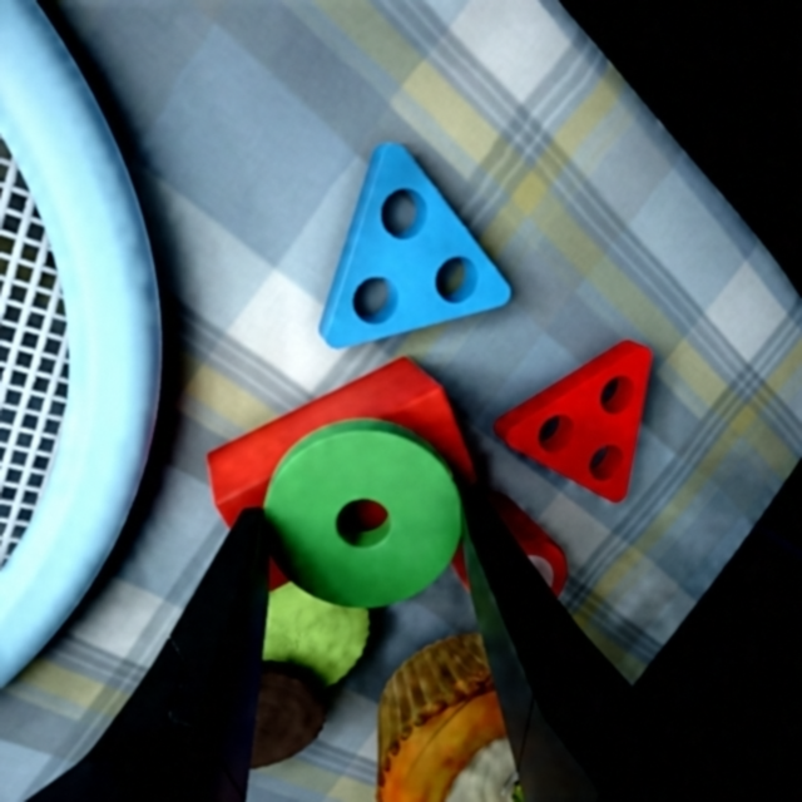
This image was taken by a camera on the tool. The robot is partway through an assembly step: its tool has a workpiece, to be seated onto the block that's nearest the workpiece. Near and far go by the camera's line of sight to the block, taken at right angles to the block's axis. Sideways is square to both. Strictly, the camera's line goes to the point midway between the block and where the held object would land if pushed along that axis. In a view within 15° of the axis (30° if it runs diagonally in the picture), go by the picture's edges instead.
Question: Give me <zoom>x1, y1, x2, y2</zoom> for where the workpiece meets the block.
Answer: <zoom>90, 160, 590, 660</zoom>
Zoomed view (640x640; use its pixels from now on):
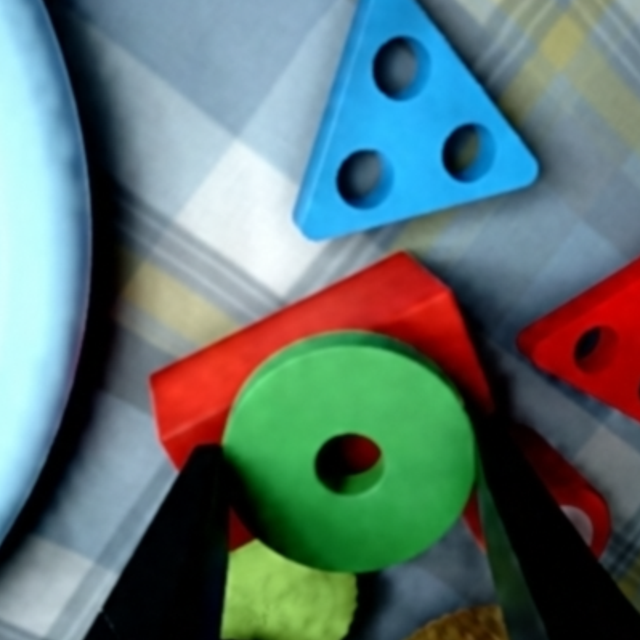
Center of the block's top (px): (338, 424)
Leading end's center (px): (349, 444)
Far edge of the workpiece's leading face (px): (399, 539)
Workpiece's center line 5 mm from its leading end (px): (350, 457)
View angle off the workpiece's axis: 27°
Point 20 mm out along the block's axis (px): (369, 478)
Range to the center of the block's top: 16.9 cm
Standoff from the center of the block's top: 7 mm
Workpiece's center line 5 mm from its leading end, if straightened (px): (357, 457)
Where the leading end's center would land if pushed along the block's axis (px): (339, 426)

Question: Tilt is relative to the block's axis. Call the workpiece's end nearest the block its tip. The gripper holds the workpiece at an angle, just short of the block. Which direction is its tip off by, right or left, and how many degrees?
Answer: Right, 13 degrees

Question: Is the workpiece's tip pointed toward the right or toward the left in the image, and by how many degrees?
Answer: Toward the right, 13°

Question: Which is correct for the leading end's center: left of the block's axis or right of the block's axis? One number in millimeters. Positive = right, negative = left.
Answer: 0

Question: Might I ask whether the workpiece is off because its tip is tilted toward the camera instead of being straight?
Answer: No
